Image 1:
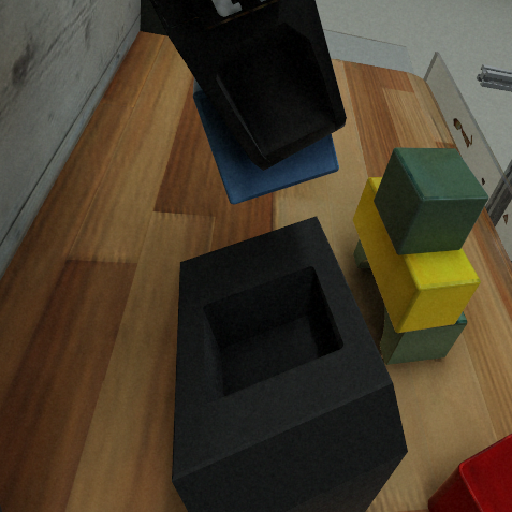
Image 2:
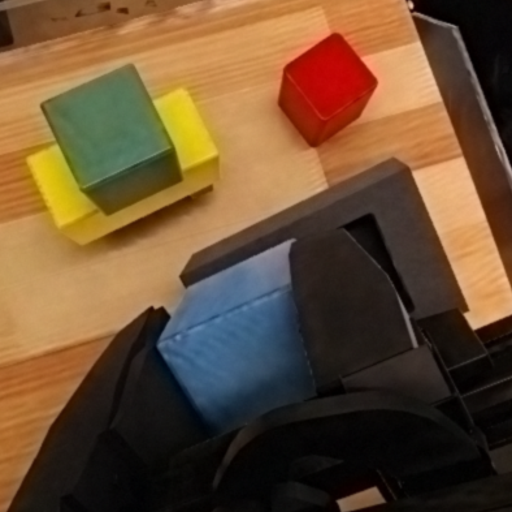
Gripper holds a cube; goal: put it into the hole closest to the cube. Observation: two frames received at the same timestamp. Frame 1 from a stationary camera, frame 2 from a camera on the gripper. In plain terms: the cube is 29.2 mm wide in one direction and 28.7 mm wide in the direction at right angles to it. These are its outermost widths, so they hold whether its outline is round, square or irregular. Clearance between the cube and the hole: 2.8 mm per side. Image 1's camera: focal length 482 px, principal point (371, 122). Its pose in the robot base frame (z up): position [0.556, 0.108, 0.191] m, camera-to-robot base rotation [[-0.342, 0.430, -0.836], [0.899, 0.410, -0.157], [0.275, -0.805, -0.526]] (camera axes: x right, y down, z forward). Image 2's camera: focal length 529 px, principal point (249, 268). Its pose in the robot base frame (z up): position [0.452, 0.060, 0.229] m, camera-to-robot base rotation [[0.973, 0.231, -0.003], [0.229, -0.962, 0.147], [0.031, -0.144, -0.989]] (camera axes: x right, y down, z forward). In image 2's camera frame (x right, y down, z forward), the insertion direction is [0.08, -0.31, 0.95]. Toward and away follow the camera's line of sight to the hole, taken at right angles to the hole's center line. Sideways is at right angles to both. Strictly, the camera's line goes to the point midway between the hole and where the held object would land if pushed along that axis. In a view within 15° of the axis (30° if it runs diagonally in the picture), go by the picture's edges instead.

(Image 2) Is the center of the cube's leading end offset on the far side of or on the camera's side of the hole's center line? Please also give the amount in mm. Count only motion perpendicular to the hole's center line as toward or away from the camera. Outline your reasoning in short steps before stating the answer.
Image 2: leading end at (266, 313), hole at (341, 285)
Image 1: leading end at (279, 166), hole at (267, 324)
Let g be the gap along the axis, d the offset away from image 2's camera, and s the offset to the right in image 2
s ≈ -20.6 mm
In image 2 it looks 2.1 mm out along the axis: 0.35 g + 0.92 d + 0.17 s = 2.1
In image 1 it looks 37.3 mm out along the axis: 0.74 g + 0.29 d - 0.6 s = 37.3
Solving: g = 36.8 mm, d = -7.9 mm
Answer: 7.9 mm to the camera's side
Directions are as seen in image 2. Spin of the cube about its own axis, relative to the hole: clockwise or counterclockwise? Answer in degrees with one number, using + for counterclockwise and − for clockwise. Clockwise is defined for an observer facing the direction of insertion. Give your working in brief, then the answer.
Across its leading end, its midline runs from (213, 335) to (322, 289)
Matched to the hole, that would run from (213, 336) to (322, 288)
So it's rolled about 1° clockwise
Answer: -1
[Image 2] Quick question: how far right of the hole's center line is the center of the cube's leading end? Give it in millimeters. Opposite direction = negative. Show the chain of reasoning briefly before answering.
Leading end at (266, 313), hole at (341, 285)
Gap along the axis ≈ 36.7 mm
Pushed straight in, it lands at (272, 265)
Its miss has a component of 68.0 px left
Scale that way ≈ 3.29 px/mm
Offset = 68.0 / 3.29 = 20.7 mm
Answer: -20.7
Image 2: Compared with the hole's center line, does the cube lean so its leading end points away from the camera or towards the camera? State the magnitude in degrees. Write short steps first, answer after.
Leading end at (266, 313)
30 mm back along its center line: (256, 378)
If it were straight, that would be at (259, 376)
The difference has a component of 2.2 px away from the camera
At about 4.79 px/mm, that's 2.2 / 4.79 = 0.5 mm
Its tail end leans asin(0.5 / 30) = 1° that way, so its leading end points towards the camera
Answer: 1° towards
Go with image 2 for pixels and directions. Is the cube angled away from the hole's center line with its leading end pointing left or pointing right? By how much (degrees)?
1° right
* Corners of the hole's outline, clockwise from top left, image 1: (202, 305), (313, 265), (344, 347), (205, 404)
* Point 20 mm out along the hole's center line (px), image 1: (248, 267)
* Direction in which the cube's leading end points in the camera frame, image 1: [0.18, 0.91, 0.38]
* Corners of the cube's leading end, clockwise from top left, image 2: (185, 286), (296, 235), (347, 340), (239, 382)
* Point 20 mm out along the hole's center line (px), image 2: (348, 311)
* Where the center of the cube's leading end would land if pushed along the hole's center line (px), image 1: (307, 269)
